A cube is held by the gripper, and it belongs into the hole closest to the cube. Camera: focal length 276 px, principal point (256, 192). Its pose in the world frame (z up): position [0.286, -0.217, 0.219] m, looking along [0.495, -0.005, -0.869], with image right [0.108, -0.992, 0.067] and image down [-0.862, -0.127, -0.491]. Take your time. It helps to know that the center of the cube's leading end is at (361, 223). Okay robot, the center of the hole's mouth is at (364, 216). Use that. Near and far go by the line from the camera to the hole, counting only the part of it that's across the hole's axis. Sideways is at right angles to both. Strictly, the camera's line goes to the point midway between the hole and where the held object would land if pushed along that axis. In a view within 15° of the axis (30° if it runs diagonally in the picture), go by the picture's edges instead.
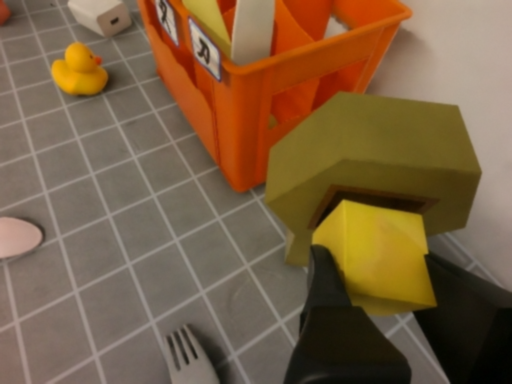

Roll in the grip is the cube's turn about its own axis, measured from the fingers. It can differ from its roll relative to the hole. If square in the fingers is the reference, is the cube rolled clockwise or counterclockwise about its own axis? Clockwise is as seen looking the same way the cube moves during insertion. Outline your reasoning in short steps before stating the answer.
Across its leading end, its midline runs from (325, 216) to (397, 230)
Square in the fingers, that would run from (323, 219) to (400, 227)
So it's rolled about 9° clockwise
Answer: clockwise

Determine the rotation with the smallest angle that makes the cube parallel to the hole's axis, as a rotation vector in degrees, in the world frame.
[0, -1, 0]

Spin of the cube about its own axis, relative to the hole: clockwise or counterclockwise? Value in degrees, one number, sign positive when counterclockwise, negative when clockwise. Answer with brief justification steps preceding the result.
Across its leading end, its midline runs from (325, 216) to (397, 230)
Matched to the hole, that would run from (323, 218) to (400, 228)
So it's rolled about 7° clockwise
Answer: -7

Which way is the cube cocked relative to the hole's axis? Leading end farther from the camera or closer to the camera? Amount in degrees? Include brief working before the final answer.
Leading end at (361, 223)
30 mm back along its center line: (368, 293)
If it were straight, that would be at (368, 293)
The difference has a component of 0.2 px closer to the camera
At about 0.53 px/mm, that's 0.2 / 0.53 = 0.4 mm
Its back end leans asin(0.4 / 30) = 1° that way, so its leading end points farther from the camera
Answer: 1° farther

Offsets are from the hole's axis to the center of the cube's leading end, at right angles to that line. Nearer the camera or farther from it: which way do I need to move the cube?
Farther from it.

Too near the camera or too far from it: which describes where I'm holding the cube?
Too near the camera.

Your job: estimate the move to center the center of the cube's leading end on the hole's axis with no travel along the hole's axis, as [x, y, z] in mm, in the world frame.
[0.0, -4.9, -7.0]

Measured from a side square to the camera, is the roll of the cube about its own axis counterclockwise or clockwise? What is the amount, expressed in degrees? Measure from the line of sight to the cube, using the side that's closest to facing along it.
30° clockwise
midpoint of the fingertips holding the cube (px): (362, 259)
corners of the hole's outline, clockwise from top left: (337, 190), (430, 201), (385, 236), (313, 227)
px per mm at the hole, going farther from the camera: 0.9
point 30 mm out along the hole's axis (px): (370, 279)
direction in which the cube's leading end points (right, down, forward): [0.11, -0.86, 0.51]
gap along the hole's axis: 7.6 mm
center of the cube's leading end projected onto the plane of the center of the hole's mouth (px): (360, 208)
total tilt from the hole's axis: 1°
